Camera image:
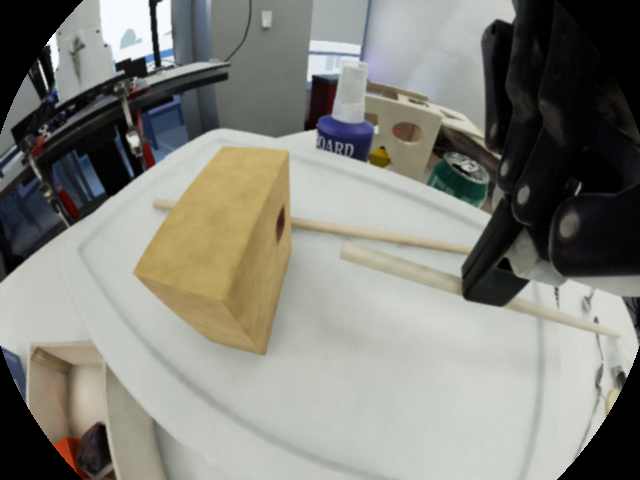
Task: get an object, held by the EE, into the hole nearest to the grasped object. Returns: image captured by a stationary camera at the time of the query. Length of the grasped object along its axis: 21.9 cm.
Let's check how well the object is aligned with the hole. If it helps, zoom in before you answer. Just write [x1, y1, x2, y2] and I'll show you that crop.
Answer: [240, 120, 430, 310]
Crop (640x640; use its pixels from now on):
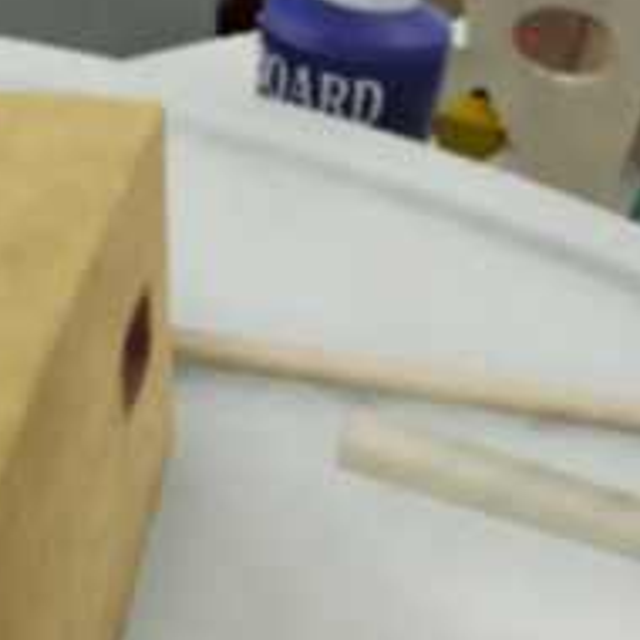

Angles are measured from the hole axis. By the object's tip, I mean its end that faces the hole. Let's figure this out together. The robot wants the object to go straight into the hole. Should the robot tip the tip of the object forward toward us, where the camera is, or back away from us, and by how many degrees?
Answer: Forward toward us, 7 degrees.

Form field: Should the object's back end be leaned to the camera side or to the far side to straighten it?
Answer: The back end should be leaned 7° to the far side.

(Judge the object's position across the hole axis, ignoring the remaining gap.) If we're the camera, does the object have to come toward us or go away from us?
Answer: toward us
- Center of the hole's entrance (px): [137, 352]
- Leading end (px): [344, 436]
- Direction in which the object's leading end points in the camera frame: [-0.94, -0.30, 0.16]
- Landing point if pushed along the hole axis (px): [140, 404]
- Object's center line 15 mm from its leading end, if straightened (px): [479, 456]
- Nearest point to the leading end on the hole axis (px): [355, 385]
